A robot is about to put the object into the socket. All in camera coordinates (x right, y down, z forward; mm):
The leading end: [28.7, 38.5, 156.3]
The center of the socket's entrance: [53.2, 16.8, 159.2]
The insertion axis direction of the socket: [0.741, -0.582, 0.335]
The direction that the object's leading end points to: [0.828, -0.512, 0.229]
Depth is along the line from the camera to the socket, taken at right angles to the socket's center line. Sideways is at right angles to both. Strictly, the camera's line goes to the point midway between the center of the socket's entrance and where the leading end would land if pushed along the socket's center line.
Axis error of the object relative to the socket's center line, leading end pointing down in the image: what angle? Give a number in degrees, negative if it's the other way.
8
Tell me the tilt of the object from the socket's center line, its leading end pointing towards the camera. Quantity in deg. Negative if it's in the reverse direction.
4
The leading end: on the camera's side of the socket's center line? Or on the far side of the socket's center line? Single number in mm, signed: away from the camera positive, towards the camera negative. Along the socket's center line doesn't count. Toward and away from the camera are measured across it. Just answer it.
8
